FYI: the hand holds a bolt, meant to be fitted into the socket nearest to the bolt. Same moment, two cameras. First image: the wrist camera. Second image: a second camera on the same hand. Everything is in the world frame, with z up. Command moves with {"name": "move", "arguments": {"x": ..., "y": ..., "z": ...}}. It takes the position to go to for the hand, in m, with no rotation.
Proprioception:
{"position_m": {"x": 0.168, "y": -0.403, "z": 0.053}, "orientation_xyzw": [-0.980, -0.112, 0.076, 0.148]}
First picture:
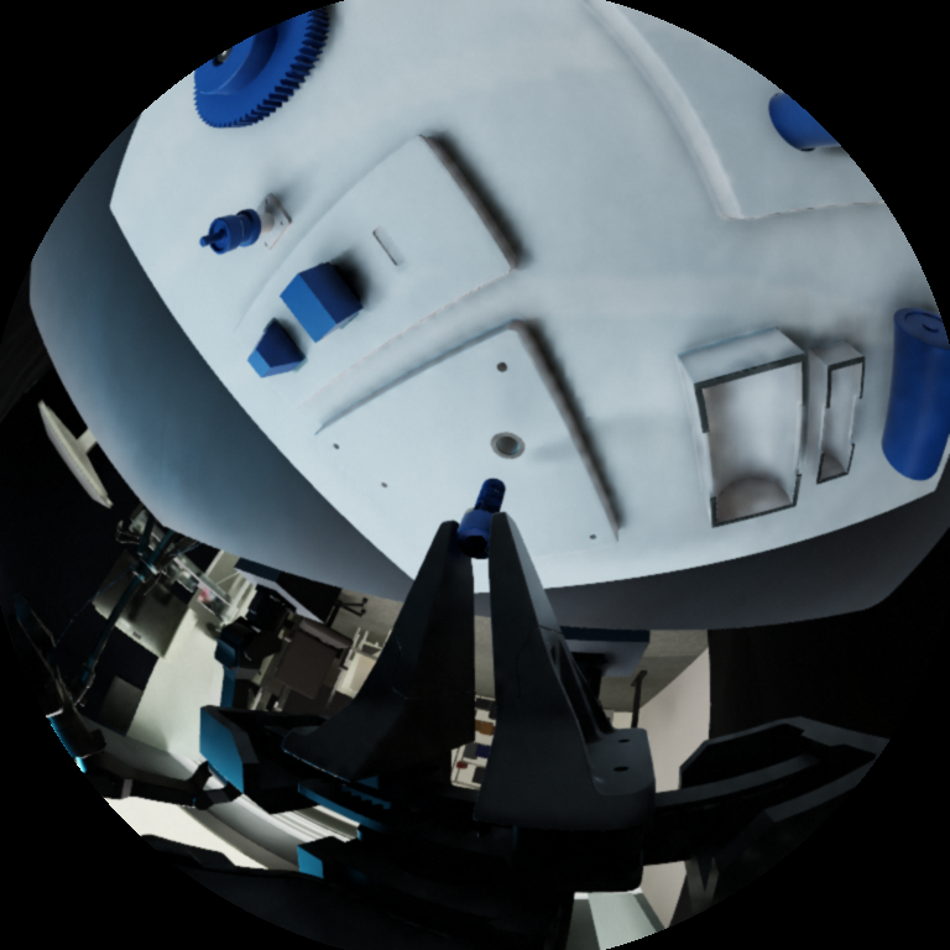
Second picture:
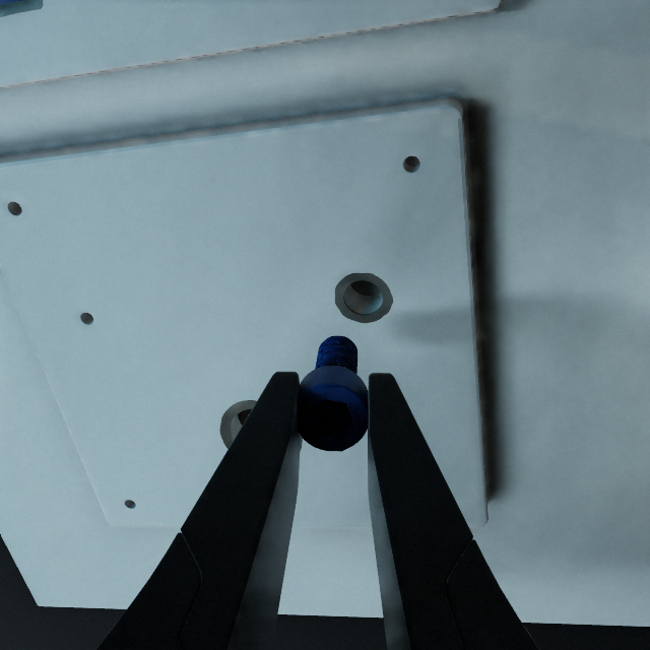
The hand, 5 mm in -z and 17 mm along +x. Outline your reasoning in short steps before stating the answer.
Now at {"x": 0.168, "y": -0.403, "z": 0.053}
Move by {"x": 0.017, "y": 0.000, "z": -0.005}
x: 0.168 + 0.017 = 0.185
y: -0.403 + 0.000 = -0.403
z: 0.053 - 0.005 = 0.048
=> {"name": "move", "arguments": {"x": 0.185, "y": -0.403, "z": 0.048}}

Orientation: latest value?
[-0.980, -0.112, 0.076, 0.148]

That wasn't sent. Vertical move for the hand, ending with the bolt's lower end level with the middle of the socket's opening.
{"name": "move", "arguments": {"x": 0.168, "y": -0.403, "z": 0.036}}
